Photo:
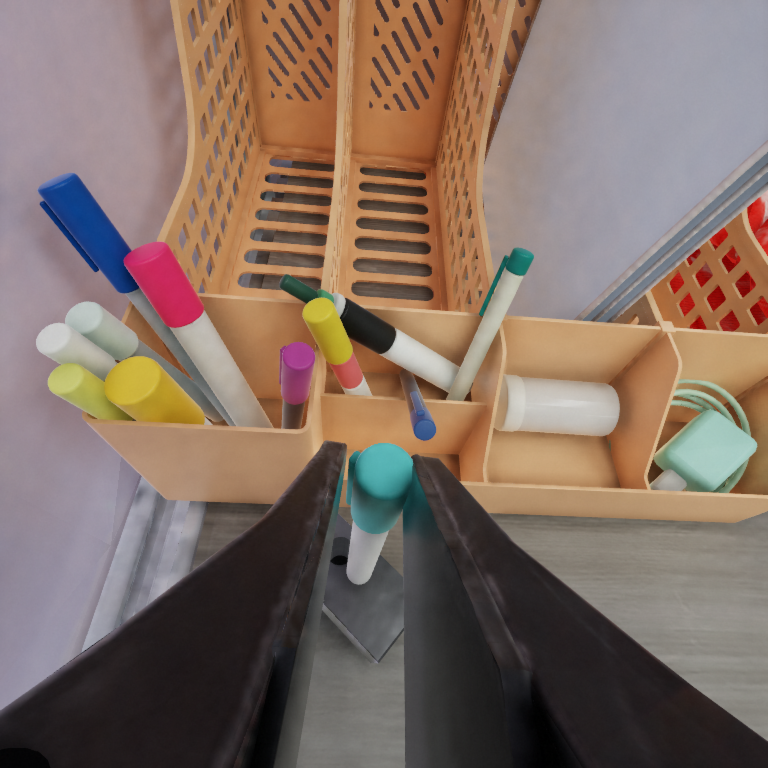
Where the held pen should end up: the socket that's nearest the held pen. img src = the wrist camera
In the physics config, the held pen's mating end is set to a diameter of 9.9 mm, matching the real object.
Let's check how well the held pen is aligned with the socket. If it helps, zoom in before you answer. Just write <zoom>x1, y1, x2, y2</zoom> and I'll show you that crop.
<zoom>290, 510, 410, 630</zoom>
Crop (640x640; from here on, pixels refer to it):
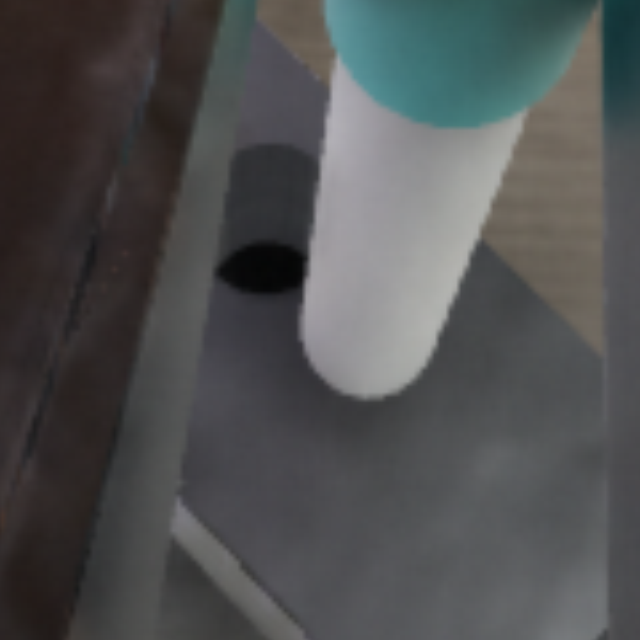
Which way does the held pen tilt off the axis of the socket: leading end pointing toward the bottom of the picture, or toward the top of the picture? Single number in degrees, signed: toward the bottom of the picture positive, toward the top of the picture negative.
1
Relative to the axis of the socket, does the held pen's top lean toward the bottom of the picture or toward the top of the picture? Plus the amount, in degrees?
up, 1°
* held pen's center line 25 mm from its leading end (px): (386, 256)
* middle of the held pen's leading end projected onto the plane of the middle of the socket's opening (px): (365, 339)
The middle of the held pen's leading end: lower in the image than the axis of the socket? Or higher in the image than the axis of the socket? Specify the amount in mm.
lower, 8.6 mm
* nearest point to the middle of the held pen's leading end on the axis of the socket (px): (268, 203)
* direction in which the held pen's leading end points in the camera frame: [-0.10, 0.54, 0.84]
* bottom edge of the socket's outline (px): (264, 295)
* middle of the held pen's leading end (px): (368, 327)
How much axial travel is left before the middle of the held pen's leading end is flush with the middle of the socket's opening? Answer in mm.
Hard to tell when looking along the axis: about 0 to 16 mm. A side view would settle it.
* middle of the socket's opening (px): (268, 217)
